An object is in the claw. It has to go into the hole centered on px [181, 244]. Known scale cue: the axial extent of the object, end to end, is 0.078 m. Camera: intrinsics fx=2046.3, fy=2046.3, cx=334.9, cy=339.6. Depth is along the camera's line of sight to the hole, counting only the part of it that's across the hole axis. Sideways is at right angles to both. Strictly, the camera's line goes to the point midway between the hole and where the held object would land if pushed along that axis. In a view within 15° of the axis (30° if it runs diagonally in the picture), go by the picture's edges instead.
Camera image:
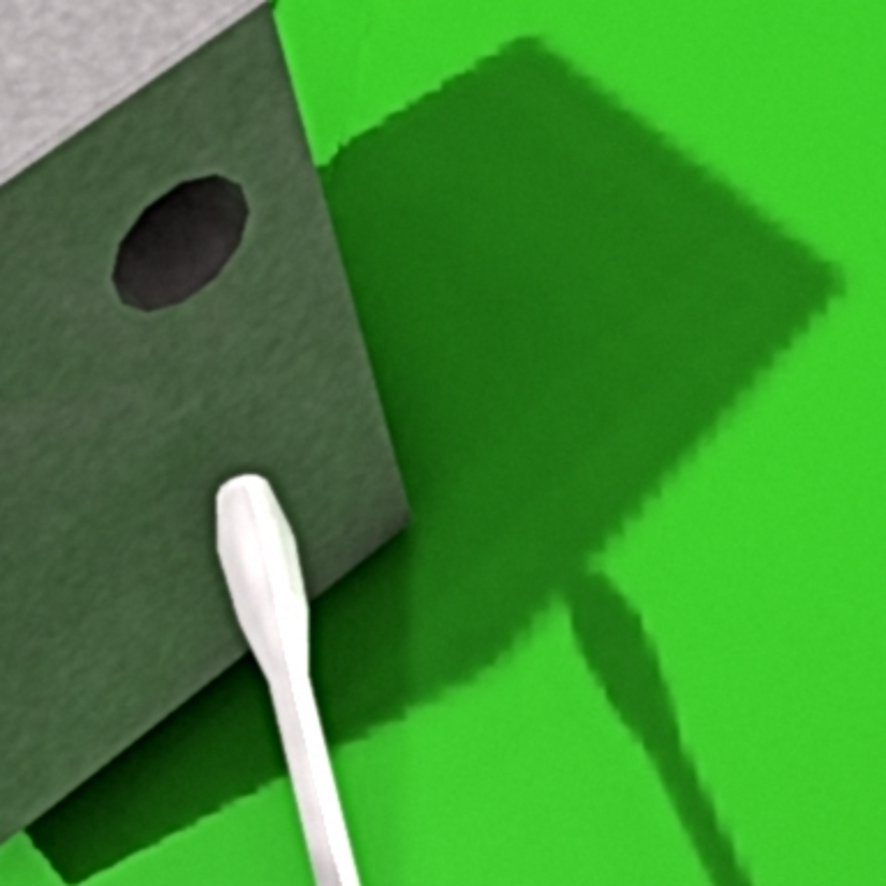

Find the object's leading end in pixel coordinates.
(240,477)

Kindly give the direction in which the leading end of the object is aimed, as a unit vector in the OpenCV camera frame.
[-0.22, -0.75, 0.62]

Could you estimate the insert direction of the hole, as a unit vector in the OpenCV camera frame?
[-0.61, -0.60, 0.52]

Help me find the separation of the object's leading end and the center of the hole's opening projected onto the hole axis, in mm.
6.2 mm

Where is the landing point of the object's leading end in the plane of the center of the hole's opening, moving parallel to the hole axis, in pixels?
(186,419)

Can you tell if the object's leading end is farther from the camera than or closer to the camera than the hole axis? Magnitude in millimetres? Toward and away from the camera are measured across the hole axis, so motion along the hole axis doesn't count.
Farther, 14.9 mm
